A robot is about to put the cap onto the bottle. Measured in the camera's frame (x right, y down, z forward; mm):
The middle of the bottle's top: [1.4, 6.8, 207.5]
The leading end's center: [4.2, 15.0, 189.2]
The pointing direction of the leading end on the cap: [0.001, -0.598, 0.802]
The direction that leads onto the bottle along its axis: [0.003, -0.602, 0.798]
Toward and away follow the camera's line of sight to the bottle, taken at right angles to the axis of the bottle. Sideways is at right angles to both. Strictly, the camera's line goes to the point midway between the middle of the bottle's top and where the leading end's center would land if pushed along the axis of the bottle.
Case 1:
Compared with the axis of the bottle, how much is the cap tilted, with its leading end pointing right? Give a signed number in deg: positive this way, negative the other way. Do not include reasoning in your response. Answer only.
0
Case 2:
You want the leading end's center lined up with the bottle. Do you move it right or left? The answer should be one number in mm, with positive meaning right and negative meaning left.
-2.9
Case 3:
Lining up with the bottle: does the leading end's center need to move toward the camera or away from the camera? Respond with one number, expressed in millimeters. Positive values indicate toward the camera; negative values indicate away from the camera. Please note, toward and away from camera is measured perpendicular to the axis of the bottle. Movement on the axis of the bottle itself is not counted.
-4.4
